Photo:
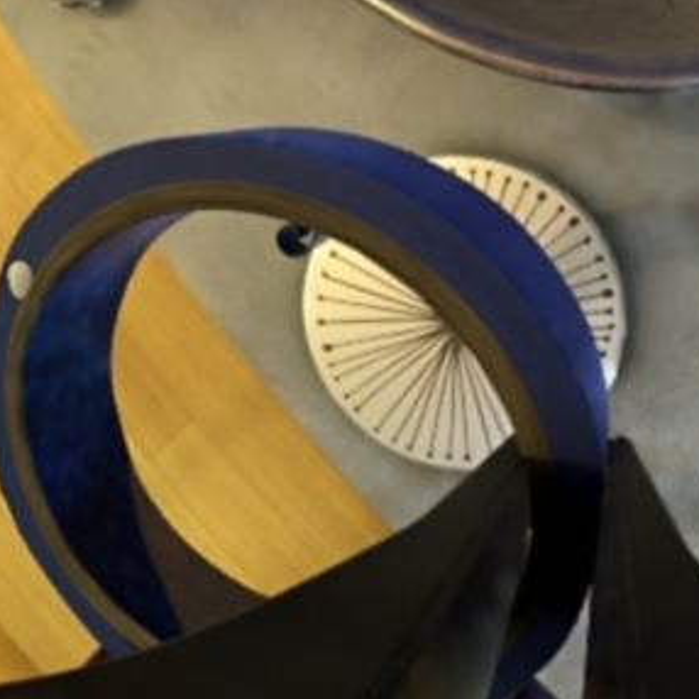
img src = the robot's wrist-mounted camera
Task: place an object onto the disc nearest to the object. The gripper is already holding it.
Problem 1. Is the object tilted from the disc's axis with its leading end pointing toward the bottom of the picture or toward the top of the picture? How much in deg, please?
Up, 2 degrees

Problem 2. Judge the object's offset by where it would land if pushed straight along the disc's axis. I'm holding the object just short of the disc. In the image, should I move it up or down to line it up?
down

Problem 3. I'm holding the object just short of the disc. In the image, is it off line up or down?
up

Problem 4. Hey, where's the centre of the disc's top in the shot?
(457, 320)

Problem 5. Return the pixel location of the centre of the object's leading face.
(304, 426)

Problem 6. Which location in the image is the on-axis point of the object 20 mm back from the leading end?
(249, 482)

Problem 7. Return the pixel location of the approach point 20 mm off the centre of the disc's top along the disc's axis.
(443, 337)

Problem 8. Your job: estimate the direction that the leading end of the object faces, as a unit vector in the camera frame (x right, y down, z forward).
[0.25, -0.12, 0.96]

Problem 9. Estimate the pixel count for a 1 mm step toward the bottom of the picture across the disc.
3.1

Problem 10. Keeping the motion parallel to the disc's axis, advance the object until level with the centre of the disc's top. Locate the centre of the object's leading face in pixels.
(459, 278)
